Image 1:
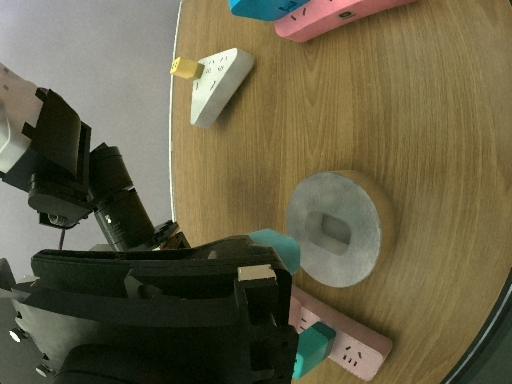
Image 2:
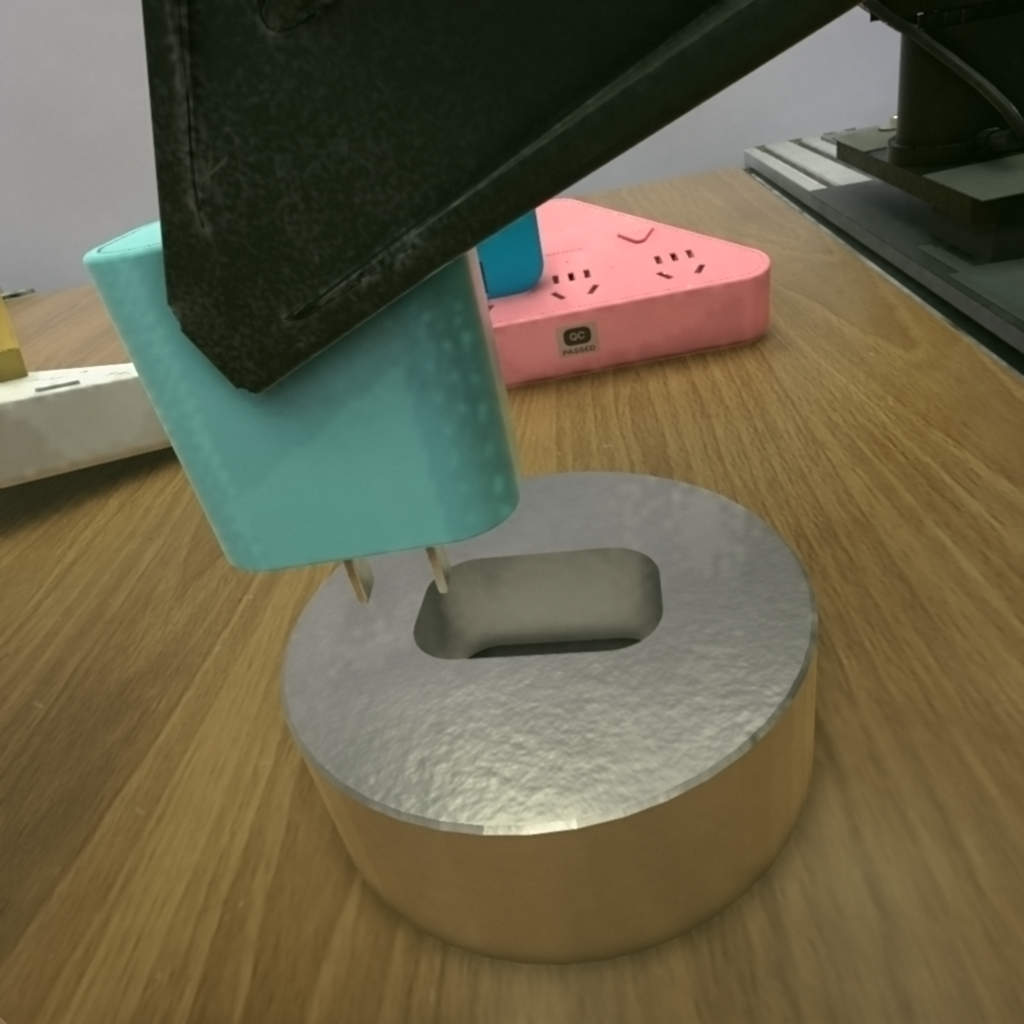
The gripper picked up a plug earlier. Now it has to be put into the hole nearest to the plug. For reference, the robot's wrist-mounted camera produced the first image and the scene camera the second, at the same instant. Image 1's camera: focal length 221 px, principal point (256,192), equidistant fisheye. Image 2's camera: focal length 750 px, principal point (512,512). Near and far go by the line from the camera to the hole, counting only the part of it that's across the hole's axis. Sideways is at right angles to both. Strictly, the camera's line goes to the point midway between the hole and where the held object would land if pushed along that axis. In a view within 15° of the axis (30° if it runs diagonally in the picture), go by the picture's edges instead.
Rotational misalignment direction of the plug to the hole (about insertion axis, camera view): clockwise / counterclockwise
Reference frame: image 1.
counterclockwise
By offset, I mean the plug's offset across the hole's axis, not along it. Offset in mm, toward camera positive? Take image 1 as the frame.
-21.9 mm
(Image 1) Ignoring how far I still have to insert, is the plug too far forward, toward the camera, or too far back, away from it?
It's too far back.
